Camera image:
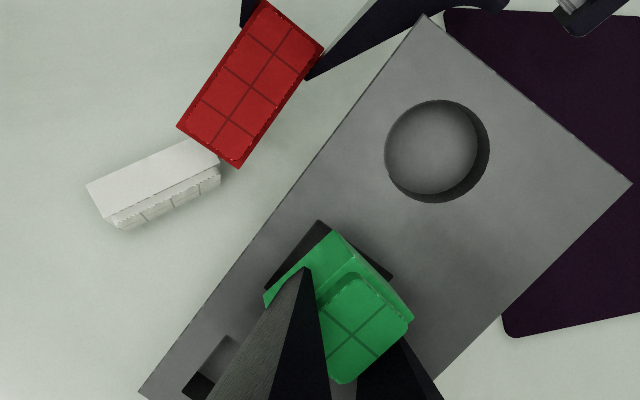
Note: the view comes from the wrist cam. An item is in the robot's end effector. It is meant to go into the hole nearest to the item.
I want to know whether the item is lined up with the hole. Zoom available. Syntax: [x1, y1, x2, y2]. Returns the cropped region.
[200, 160, 440, 400]
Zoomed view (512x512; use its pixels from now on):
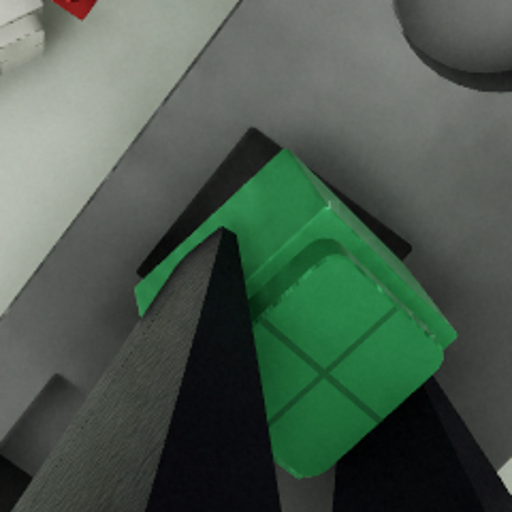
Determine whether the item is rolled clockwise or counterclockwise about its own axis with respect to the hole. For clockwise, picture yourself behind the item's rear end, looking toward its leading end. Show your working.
Across its leading end, its midline runs from (201, 345) to (349, 209)
Matched to the hole, that would run from (216, 354) to (335, 198)
So it's rolled about 11° clockwise
So: Clockwise
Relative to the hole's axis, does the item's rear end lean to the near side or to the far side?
Far side
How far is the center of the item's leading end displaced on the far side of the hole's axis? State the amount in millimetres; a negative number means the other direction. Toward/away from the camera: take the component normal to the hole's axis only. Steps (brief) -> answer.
Leading end at (275, 277), hole at (271, 260)
Gap along the axis ≈ 10.4 mm
Pushed straight in, it lands at (279, 250)
Its miss has a component of 11.8 px to the near side
Scale that way ≈ 5.49 px/mm
Offset = 11.8 / 5.49 = 2.1 mm
So: -2.1
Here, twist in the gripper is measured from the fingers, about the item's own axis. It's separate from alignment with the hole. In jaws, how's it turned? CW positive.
+10°
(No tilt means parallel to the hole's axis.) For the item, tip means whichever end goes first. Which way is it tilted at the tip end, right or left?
left
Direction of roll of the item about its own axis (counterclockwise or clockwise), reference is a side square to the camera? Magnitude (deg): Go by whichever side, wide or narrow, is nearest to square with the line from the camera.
Counterclockwise, 18 degrees
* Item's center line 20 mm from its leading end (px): (314, 355)
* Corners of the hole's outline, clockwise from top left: (251, 124), (414, 247), (290, 386), (134, 272)
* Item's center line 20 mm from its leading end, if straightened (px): (263, 343)
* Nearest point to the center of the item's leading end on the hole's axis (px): (266, 288)
